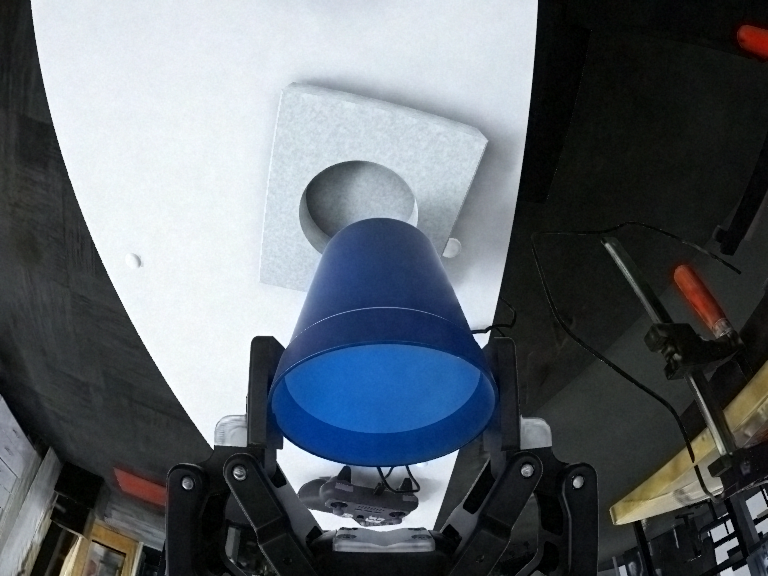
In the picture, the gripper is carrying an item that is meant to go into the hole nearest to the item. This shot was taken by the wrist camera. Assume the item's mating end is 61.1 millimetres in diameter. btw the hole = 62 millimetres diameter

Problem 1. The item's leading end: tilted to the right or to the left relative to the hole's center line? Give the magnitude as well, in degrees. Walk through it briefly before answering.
Leading end at (379, 267)
50 mm back along its center line: (381, 343)
If it were straight, that would be at (379, 342)
The difference has a component of 2.3 px to the right
At about 2.6 px/mm, that's 2.3 / 2.6 = 0.9 mm
Its tail end leans asin(0.9 / 50) = 1° that way, so its leading end points to the left
Answer: left, 1 degree
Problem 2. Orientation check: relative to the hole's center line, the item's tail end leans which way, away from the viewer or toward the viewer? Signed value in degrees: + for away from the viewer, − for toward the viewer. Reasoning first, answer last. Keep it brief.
If it were straight, the item would be seen about 35° from end-on
It's seen about 36° from end-on
Its tail end leans 36 - 35 = 1° away from the viewer, so its leading end points toward the viewer
Answer: 1
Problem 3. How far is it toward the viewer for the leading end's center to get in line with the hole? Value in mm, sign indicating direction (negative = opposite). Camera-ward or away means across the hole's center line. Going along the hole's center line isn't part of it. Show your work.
Leading end at (379, 267), hole at (358, 217)
Gap along the axis ≈ 24.1 mm
Pushed straight in, it lands at (380, 241)
Its miss has a component of 23.3 px away from the viewer
Scale that way ≈ 1.65 px/mm
Offset = 23.3 / 1.65 = 14.1 mm
Answer: 14.1
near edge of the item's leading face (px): (384, 216)
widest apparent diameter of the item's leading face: 115 px
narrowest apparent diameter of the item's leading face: 94 px
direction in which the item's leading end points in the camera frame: [-0.02, -0.63, 0.78]
